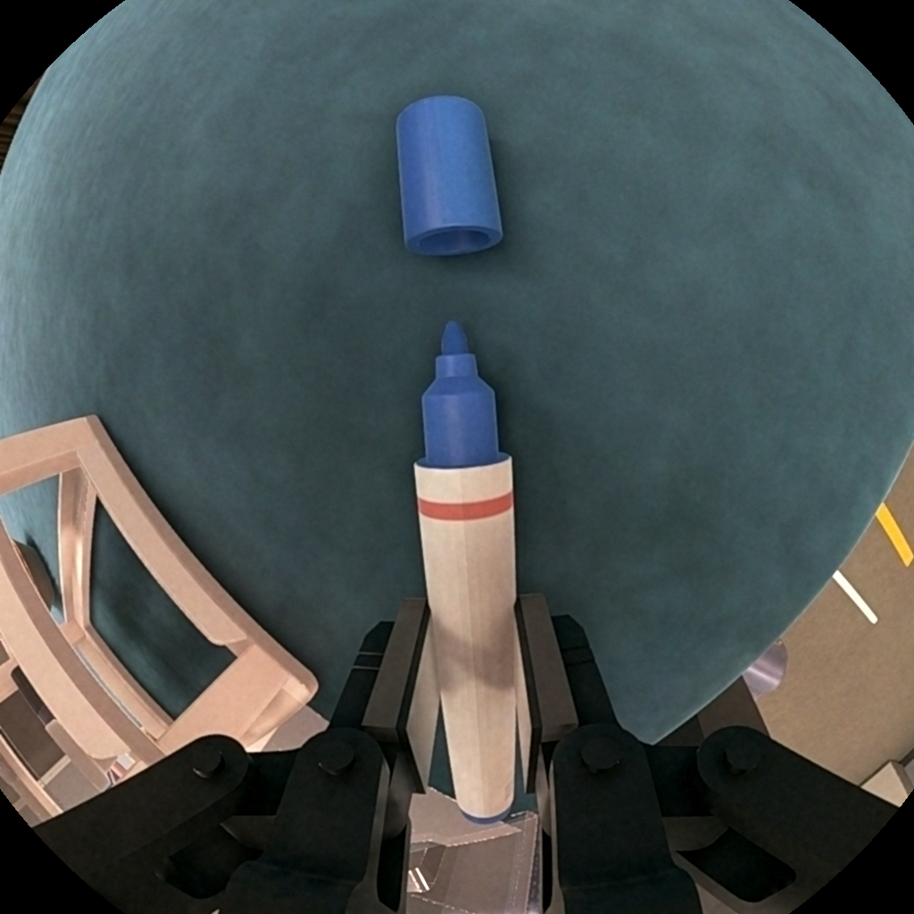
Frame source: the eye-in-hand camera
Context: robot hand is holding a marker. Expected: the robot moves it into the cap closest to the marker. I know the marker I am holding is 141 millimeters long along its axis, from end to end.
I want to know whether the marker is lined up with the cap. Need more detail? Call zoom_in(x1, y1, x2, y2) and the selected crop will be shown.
zoom_in(270, 110, 600, 440)
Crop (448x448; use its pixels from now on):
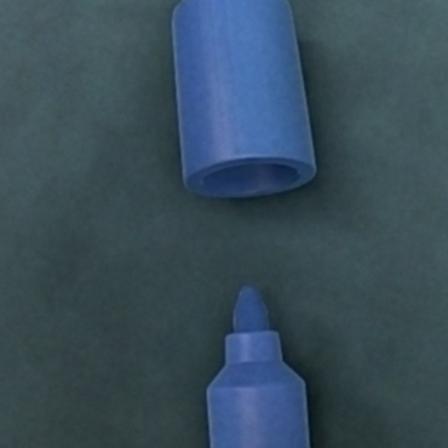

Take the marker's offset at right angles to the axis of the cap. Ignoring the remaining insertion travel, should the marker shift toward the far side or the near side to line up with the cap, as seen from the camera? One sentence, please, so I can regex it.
It should shift toward the far side.

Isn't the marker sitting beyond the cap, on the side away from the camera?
No

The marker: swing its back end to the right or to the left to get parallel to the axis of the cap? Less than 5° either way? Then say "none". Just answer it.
none

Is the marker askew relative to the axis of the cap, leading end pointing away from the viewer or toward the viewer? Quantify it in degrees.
4° away

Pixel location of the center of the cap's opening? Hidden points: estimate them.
[250, 179]

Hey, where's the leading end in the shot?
[248, 286]

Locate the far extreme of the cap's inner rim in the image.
[251, 192]

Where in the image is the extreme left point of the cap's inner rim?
[201, 185]

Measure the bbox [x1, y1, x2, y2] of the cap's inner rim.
[201, 163, 298, 193]

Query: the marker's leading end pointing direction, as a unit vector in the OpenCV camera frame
[-0.07, -0.98, -0.16]

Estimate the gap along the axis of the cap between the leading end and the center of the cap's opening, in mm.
16

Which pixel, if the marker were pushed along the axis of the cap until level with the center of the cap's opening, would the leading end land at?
[236, 173]

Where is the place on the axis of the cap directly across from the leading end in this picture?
[261, 288]
